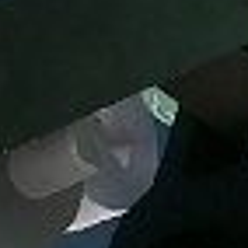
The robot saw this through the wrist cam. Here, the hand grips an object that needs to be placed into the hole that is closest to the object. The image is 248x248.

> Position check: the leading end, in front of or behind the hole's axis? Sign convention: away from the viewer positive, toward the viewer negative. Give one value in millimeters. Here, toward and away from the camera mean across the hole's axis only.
0

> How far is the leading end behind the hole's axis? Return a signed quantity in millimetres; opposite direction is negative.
0

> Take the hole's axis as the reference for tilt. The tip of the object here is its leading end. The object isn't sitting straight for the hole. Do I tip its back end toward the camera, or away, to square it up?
Away

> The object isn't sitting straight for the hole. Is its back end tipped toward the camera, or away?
Toward

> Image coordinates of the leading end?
[153, 98]

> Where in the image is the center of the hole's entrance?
[104, 120]

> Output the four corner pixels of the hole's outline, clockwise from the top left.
[84, 72], [136, 141], [125, 168], [70, 96]

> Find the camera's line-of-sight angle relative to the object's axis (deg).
48

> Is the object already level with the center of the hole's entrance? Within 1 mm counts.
No

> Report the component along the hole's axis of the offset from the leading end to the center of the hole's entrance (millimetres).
15

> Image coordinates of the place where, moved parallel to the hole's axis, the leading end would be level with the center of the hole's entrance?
[103, 119]
